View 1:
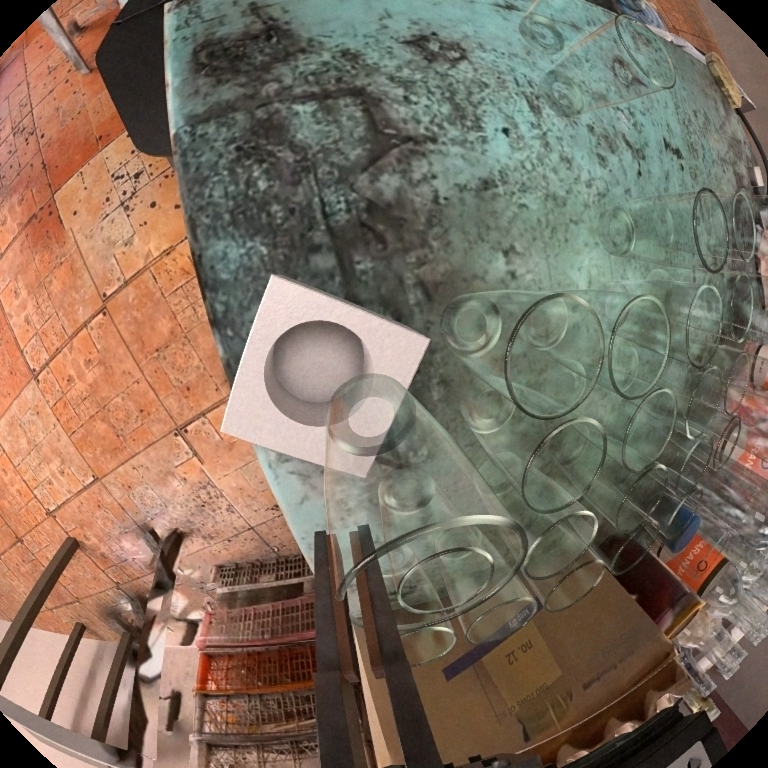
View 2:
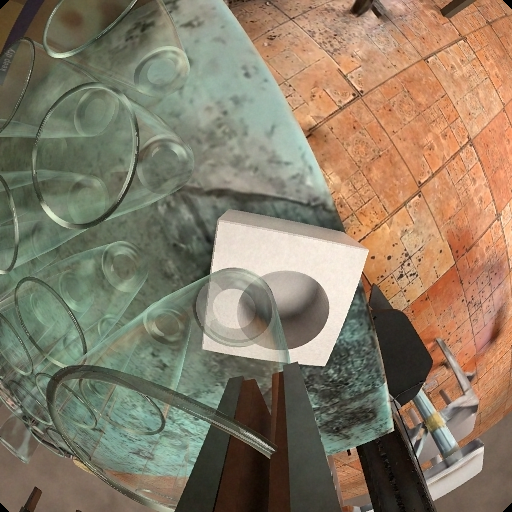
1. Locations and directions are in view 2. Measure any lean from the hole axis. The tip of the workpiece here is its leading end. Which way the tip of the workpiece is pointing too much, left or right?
It points too much to the right.

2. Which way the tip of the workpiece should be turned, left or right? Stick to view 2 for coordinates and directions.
It should be turned to the left.

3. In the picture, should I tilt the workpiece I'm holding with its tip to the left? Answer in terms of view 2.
Yes

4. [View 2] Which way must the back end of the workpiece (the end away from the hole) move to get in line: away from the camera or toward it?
Away from the camera

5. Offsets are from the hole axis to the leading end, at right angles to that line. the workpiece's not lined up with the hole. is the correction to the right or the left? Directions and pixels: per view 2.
to the right

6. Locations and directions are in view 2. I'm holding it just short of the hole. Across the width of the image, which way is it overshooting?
To the left.

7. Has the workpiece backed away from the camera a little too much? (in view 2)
No

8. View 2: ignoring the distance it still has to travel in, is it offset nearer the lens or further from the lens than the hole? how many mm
nearer the lens, 12.4 mm
